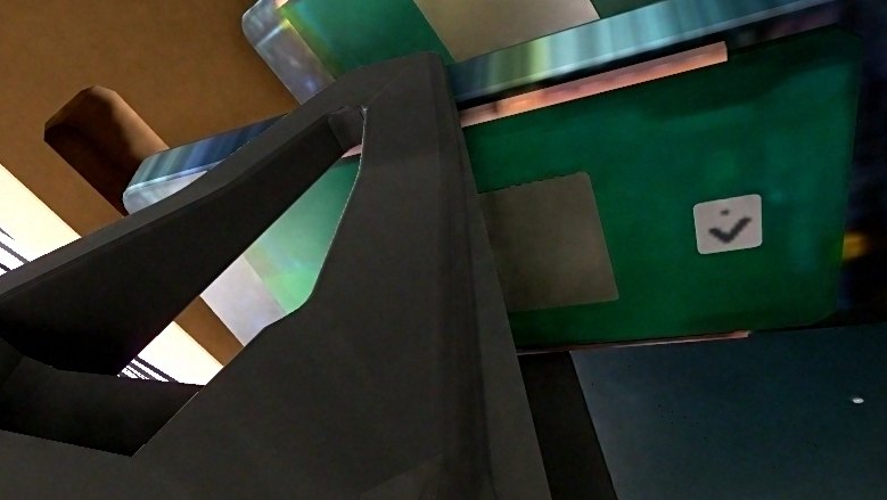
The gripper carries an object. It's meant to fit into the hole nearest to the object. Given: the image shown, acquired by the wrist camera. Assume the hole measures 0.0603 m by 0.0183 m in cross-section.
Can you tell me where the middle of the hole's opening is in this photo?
(177, 211)
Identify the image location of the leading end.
(206, 275)
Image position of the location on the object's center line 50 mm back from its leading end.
(446, 233)
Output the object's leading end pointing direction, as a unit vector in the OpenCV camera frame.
[-0.87, 0.14, 0.47]
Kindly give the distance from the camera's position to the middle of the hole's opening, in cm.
14.2 cm
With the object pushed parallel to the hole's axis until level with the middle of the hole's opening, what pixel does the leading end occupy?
(187, 279)
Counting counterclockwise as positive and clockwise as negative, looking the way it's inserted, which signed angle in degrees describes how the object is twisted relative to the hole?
4.7°
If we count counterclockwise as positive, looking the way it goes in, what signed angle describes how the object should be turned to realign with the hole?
-4.7°
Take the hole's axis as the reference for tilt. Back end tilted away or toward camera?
away
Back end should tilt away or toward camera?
toward
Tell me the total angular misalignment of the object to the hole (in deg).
27.0 degrees
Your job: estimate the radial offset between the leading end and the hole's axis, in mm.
15 mm
